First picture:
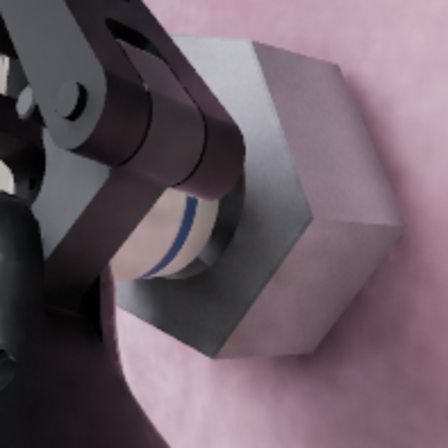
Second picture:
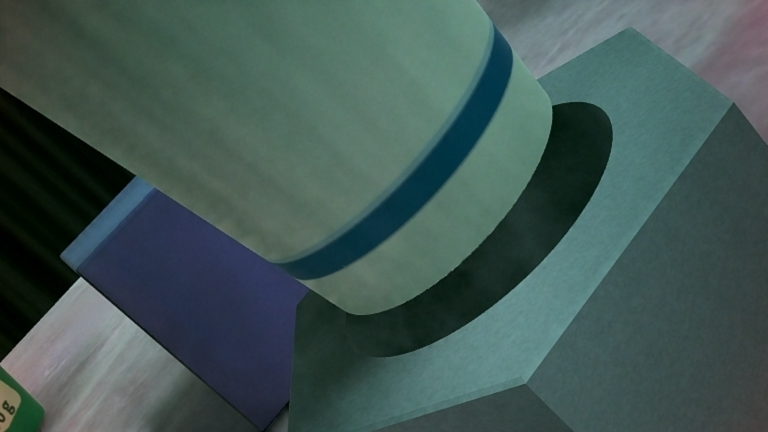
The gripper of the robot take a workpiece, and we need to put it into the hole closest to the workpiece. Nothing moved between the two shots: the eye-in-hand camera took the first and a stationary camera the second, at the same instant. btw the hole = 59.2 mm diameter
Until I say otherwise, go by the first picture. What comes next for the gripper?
Tilt the workpiece's tail end 4° further from the camera, pivoting on its leading end. Move the workpiece 3.4 mm toward the top of the picture and 0.7 mm nearer to the camera. Then guide it straight in.
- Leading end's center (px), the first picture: [148, 182]
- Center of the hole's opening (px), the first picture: [165, 172]
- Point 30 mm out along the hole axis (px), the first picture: [93, 164]
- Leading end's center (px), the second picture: [436, 195]
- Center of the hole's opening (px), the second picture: [470, 222]
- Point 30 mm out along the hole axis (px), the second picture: [353, 100]
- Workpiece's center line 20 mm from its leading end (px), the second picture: [356, 120]
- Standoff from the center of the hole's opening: 6.7 mm
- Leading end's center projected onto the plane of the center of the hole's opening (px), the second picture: [461, 221]
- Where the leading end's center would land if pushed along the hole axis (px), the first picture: [163, 184]
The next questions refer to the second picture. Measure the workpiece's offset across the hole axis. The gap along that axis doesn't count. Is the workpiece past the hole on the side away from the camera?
Yes
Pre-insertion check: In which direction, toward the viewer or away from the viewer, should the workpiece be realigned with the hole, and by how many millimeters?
Toward the viewer, 3.4 mm
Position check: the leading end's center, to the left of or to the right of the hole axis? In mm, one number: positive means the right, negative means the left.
-0.9
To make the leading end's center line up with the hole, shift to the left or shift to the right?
Right
